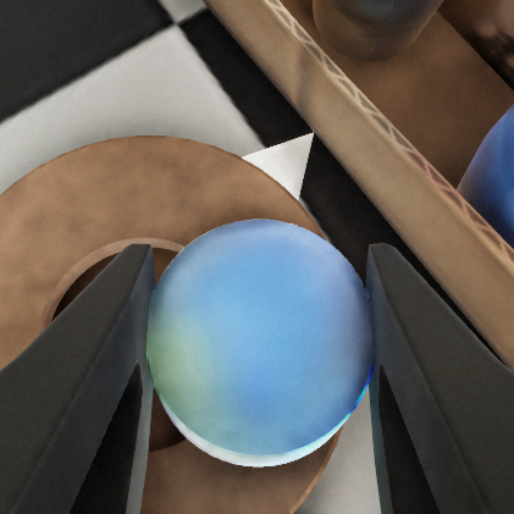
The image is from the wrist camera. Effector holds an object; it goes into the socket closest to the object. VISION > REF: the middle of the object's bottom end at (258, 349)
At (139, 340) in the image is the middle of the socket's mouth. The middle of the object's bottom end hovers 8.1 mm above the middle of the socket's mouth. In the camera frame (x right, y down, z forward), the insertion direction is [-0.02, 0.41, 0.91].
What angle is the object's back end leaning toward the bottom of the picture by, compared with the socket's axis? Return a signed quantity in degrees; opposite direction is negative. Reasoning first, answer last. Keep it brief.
Leading end at (258, 349)
10 mm back along its center line: (260, 332)
If it were straight, that would be at (260, 341)
The difference has a component of 8.7 px toward the top of the picture
At about 8.45 px/mm, that's 8.7 / 8.45 = 1.0 mm
Its back end leans asin(1.0 / 10) = 6° that way, so its leading end points toward the bottom of the picture
So: -6
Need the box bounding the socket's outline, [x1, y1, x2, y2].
[36, 237, 242, 453]
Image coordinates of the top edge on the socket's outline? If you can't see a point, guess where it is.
(145, 237)
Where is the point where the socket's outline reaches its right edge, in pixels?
(242, 340)
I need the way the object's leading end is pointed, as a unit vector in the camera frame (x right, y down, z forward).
[-0.03, 0.50, 0.87]
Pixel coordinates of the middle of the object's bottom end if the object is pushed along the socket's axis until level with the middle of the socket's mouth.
(257, 354)
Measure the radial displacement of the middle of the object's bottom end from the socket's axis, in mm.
16.9 mm
